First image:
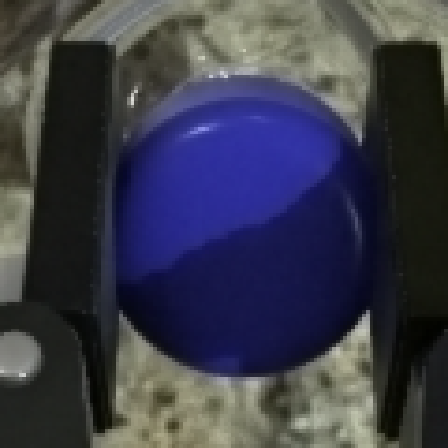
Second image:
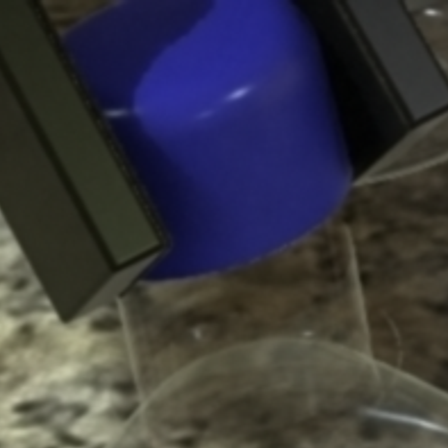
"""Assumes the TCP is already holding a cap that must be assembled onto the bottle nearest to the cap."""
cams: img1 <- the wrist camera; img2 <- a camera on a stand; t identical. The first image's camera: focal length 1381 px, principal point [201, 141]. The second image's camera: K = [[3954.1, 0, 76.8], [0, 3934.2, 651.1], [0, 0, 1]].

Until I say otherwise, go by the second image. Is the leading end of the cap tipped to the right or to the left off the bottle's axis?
Right
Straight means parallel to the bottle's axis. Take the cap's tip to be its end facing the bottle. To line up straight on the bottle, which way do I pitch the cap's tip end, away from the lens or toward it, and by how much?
Away from the lens, 7°
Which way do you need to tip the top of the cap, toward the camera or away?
toward
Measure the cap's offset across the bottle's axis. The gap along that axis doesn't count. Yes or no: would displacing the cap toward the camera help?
Yes
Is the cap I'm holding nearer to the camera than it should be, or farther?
It's farther than it should be.
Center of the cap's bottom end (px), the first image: [242, 206]
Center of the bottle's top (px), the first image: [244, 169]
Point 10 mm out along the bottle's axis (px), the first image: [245, 174]
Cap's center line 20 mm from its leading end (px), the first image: [243, 249]
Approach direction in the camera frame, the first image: [0.01, -0.04, 1.00]
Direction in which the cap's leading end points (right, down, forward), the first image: [0.02, -0.18, 0.98]
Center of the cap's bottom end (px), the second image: [206, 206]
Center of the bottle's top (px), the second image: [232, 261]
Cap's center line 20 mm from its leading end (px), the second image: [162, 36]
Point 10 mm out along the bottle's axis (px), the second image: [217, 183]
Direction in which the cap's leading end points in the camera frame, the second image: [0.24, 0.81, 0.54]
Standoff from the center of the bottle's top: 5 mm
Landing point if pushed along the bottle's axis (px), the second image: [214, 244]
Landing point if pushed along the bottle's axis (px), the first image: [241, 202]
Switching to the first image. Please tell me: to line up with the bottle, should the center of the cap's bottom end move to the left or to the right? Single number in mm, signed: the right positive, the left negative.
0
